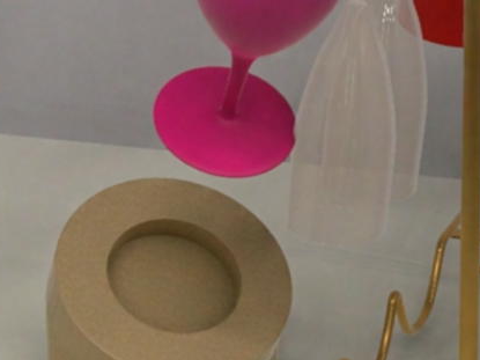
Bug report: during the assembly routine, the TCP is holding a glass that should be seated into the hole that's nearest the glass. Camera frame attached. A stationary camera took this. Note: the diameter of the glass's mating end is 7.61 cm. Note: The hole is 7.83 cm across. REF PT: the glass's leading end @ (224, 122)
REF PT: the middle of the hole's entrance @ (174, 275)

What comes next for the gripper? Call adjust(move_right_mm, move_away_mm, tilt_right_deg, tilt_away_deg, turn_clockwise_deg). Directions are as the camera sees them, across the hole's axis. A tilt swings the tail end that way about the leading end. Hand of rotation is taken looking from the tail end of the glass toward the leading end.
adjust(1.9, 0.9, 3, -3, 0)
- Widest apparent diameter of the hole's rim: 138 px
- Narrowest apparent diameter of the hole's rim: 111 px
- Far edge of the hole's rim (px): (192, 223)
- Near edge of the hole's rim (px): (155, 328)
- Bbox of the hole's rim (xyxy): [106, 218, 241, 333]
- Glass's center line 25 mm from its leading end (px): (233, 90)
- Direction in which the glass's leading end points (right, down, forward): [-0.13, 0.59, 0.79]
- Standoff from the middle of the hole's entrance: 142 mm
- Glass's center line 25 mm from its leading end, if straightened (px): (235, 92)
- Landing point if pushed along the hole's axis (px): (170, 275)
